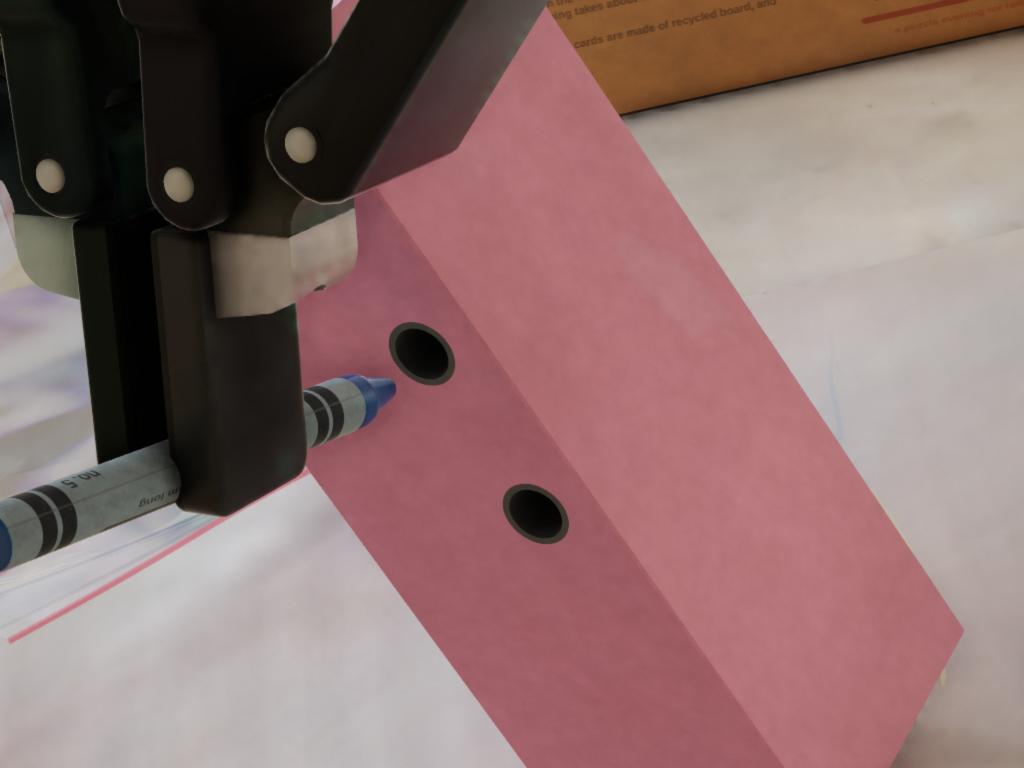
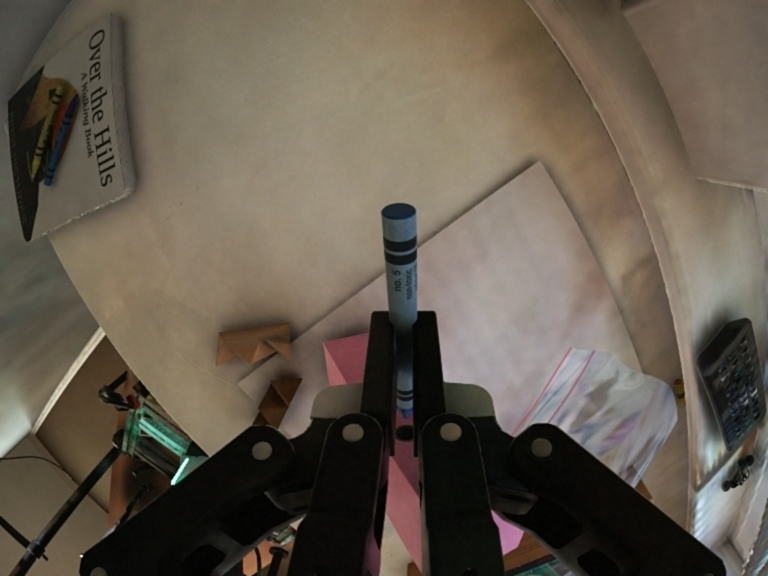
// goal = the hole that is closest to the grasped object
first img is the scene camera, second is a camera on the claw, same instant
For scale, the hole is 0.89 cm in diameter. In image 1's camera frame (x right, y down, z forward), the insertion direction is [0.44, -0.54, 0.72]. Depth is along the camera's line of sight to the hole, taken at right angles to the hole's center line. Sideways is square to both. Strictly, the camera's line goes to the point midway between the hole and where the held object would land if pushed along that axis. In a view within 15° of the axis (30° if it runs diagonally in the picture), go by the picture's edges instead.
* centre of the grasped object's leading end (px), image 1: (390, 387)
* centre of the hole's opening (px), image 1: (421, 354)
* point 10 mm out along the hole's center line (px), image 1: (389, 390)
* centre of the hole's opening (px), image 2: (406, 433)
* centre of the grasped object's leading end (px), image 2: (406, 416)
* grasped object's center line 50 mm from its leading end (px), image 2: (403, 334)
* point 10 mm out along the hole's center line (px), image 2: (406, 415)
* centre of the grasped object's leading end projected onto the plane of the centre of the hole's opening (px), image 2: (406, 433)
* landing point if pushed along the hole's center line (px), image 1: (420, 352)
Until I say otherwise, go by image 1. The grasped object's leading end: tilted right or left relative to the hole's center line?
right
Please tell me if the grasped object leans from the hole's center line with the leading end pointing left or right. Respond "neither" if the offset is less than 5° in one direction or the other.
right
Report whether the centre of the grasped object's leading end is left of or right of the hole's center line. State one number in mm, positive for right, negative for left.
-0.3
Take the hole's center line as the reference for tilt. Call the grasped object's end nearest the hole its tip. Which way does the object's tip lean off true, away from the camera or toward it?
Away
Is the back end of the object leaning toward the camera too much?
Yes
